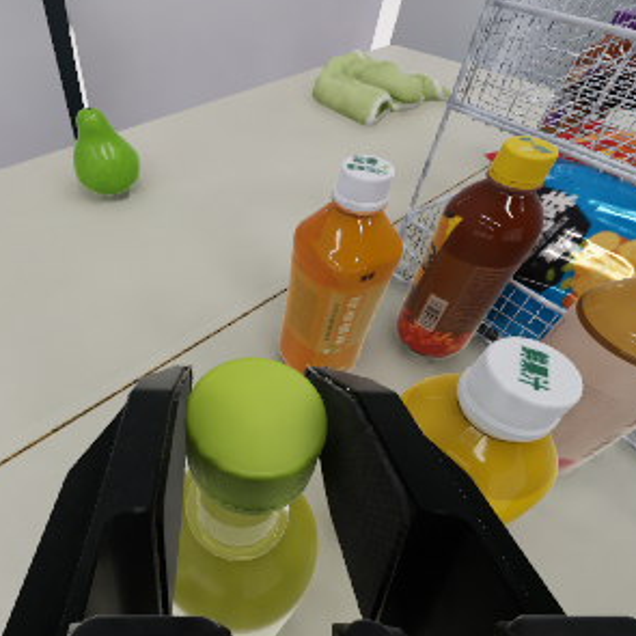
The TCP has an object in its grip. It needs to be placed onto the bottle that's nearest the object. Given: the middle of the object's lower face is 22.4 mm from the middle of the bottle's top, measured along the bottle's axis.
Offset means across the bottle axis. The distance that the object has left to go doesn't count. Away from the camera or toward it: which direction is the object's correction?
Away from the camera.
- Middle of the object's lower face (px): [249, 451]
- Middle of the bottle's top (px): [240, 482]
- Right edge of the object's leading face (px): [313, 460]
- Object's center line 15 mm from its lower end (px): [254, 418]
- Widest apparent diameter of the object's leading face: 128 px
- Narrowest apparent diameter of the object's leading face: 115 px
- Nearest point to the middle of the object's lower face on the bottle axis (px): [243, 443]
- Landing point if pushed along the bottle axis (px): [245, 489]
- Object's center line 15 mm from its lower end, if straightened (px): [254, 418]
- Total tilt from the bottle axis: 1°
